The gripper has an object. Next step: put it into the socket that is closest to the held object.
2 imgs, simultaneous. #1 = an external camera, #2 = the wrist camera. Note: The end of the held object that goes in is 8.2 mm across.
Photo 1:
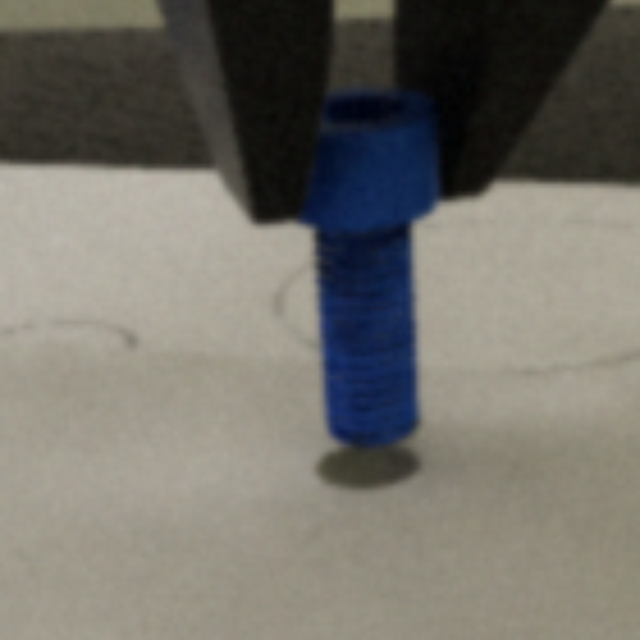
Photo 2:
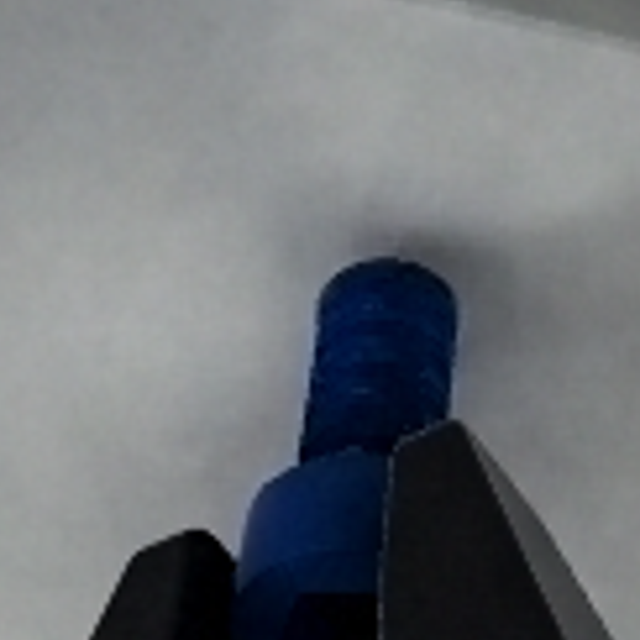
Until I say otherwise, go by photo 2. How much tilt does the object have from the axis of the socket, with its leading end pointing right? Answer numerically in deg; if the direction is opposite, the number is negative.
-2
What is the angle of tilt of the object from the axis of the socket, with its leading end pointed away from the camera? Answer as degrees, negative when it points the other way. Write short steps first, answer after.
If it were straight, the object would be seen about 35° from end-on
It's seen about 38° from end-on
Its tail end leans 38 - 35 = 3° away from the camera, so its leading end points towards the camera
So: -3
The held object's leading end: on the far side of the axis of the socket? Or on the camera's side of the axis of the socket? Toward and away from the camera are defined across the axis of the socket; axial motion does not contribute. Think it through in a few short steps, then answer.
Photo 2: leading end at [389, 314], socket at [389, 322]
Photo 1: leading end at [372, 425], socket at [367, 464]
Let g be the gap along the axis, d the offset away from photo 2's camera, and s the offset to the right in photo 2
s ≈ -0.1 mm
In photo 2 it looks -0.5 mm out along the axis: 0.57 g + 0.82 d = -0.5
In photo 1 it looks 3.5 mm out along the axis: 0.9 g - 0.41 d - 0.13 s = 3.5
Solving: g = 2.7 mm, d = -2.5 mm
So: camera's side
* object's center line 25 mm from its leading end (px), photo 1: [358, 148]
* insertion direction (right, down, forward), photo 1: [0.06, 0.88, 0.47]
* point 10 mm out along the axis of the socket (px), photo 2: [372, 418]
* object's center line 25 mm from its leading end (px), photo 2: [353, 597]
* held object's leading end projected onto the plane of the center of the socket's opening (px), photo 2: [393, 289]
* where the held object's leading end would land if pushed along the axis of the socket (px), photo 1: [374, 452]
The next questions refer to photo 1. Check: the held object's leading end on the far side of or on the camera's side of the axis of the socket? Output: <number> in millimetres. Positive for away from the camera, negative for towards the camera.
2.4
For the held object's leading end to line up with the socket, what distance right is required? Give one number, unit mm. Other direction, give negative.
-0.7
